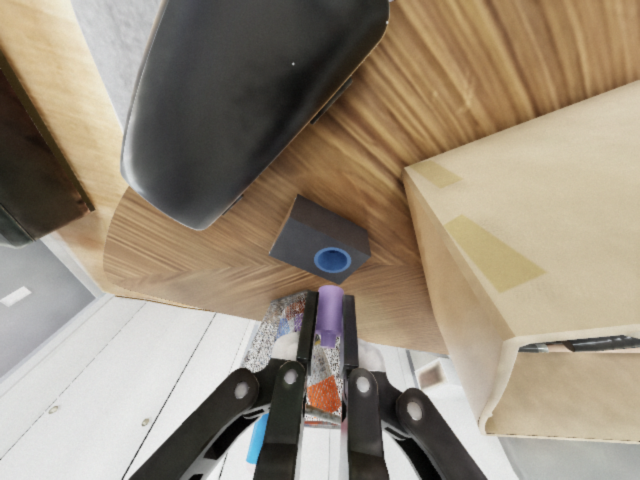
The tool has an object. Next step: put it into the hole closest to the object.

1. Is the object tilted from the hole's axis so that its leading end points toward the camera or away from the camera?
toward

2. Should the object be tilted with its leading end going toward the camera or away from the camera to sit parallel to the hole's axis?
away

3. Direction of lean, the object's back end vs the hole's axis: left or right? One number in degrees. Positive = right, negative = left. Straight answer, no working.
-1.2
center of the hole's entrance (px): [332, 260]
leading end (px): [331, 290]
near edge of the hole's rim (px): [332, 250]
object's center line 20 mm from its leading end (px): [329, 322]
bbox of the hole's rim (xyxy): [317, 250, 347, 270]
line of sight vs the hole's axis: 47.1 deg
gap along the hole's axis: 24.4 mm
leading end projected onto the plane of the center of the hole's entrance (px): [332, 262]
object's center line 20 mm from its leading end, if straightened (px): [330, 320]
